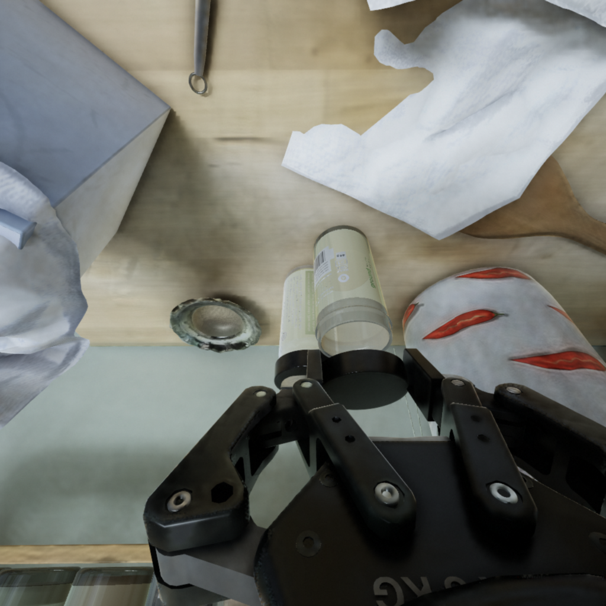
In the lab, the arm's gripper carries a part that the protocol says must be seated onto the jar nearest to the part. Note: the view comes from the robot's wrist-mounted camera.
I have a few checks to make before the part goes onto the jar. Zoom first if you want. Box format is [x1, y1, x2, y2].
[290, 260, 450, 420]
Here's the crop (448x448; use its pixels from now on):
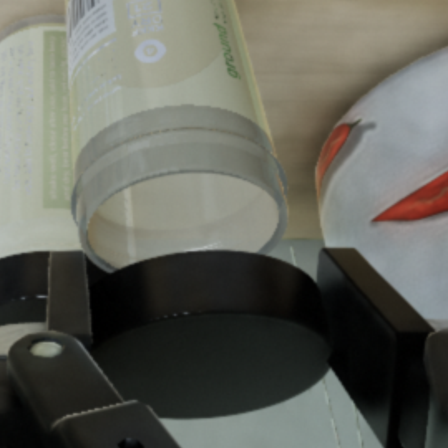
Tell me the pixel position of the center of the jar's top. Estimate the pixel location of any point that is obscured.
(182, 232)
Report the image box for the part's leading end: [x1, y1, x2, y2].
[71, 248, 320, 367]
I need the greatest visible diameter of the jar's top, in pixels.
214 px
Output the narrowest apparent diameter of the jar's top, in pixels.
117 px
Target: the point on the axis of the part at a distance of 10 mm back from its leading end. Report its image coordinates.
(201, 359)
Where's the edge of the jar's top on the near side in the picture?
(172, 168)
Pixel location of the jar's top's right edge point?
(290, 219)
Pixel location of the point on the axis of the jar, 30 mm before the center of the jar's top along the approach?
(201, 358)
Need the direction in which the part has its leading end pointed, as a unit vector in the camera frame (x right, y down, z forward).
[-0.01, -0.75, 0.66]
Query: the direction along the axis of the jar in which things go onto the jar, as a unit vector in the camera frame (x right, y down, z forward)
[0.00, -0.74, 0.67]
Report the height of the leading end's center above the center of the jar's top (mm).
18 mm
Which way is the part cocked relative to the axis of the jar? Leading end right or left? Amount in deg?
0°
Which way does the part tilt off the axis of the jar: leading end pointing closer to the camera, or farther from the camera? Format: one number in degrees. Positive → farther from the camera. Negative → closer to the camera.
-1
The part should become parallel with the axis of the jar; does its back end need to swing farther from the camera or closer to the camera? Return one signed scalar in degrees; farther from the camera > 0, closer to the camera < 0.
-1
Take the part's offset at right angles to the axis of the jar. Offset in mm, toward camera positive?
-4 mm
